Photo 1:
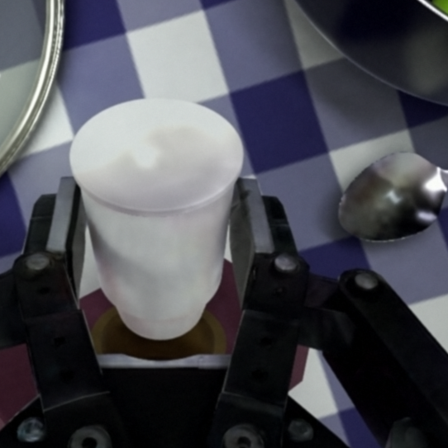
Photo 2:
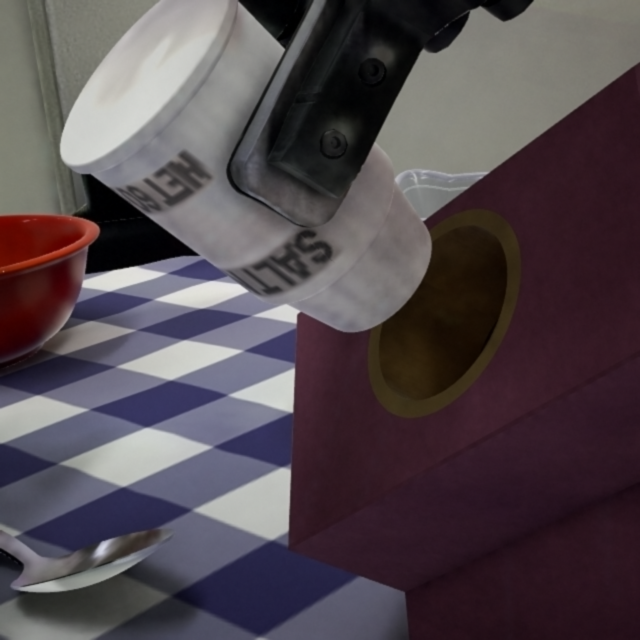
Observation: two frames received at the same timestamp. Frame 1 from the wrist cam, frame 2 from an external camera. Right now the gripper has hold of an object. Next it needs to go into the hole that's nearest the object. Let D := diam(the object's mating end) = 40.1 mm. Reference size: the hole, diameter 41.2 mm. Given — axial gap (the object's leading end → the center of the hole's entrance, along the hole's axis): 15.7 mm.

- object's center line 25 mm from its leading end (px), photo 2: [305, 211]
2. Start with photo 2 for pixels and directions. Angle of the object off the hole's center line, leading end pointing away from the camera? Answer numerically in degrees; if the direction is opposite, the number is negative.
1
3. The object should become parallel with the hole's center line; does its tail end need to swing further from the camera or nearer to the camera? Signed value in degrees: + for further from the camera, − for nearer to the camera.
1
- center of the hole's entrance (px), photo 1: [157, 339]
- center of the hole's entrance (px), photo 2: [440, 311]
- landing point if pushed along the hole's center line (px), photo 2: [438, 308]
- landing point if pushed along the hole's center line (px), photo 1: [160, 340]
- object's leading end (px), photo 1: [161, 307]
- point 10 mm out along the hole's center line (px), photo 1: [158, 319]
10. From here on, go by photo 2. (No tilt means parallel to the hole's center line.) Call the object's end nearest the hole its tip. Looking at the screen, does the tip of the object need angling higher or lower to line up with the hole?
Higher
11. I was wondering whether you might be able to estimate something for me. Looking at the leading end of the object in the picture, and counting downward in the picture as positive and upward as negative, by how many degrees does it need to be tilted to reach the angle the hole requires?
-12°
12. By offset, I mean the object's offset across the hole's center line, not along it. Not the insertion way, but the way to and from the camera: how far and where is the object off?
1.0 mm too far from the camera
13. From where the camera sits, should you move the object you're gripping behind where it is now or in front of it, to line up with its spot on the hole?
In front
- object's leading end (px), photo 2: [384, 280]
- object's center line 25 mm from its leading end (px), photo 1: [159, 260]
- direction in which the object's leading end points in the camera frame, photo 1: [0.01, 0.66, 0.75]
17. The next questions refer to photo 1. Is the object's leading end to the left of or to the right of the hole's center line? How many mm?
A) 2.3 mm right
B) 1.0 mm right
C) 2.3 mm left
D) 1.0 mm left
B
